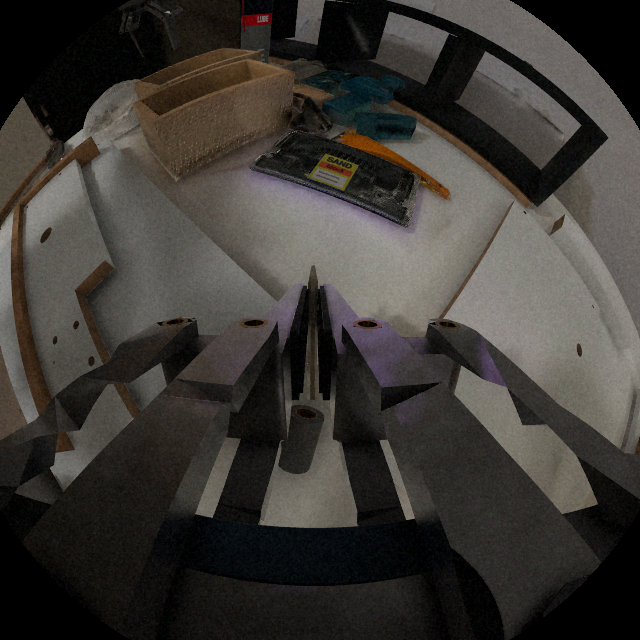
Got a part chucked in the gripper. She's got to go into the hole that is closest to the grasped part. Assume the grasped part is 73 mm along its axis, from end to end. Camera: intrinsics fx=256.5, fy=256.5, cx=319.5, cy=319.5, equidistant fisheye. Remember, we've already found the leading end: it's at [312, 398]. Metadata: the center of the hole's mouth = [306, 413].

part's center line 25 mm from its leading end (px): [312, 355]
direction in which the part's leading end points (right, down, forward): [-0.01, 0.99, 0.11]
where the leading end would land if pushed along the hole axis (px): [308, 414]
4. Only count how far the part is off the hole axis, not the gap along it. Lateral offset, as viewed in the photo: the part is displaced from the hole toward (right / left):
Right
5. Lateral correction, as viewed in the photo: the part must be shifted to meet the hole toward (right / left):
Left
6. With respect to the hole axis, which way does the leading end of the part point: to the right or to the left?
right
